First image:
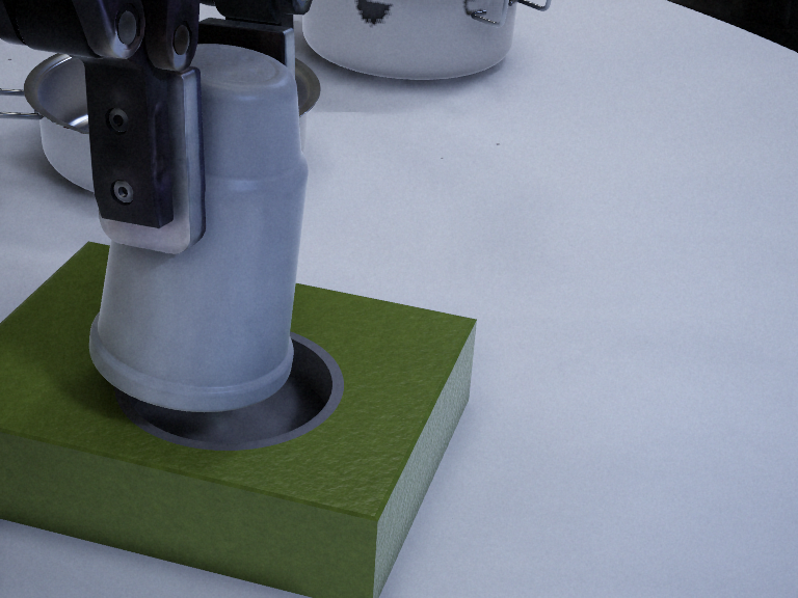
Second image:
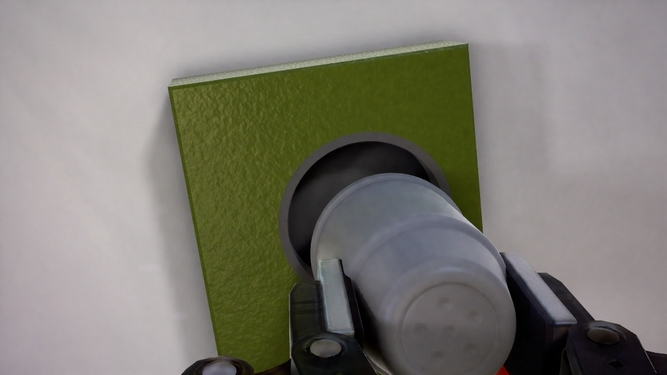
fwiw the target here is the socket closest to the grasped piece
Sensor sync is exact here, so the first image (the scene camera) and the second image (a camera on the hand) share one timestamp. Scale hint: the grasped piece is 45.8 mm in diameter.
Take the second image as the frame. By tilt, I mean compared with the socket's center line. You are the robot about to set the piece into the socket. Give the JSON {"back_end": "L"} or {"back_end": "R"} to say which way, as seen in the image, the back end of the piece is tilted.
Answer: {"back_end": "L"}

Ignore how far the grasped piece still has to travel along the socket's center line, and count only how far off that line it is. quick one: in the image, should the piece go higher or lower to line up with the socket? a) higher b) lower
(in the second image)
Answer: a

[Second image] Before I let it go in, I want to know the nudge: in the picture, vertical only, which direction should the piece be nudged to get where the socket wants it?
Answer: Up

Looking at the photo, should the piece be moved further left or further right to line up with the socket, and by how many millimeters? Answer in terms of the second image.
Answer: Further left, 5 mm

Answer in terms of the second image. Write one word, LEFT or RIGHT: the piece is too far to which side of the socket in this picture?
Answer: RIGHT

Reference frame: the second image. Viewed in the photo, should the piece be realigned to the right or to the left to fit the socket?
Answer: Left

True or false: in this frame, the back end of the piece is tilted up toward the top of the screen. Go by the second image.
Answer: True
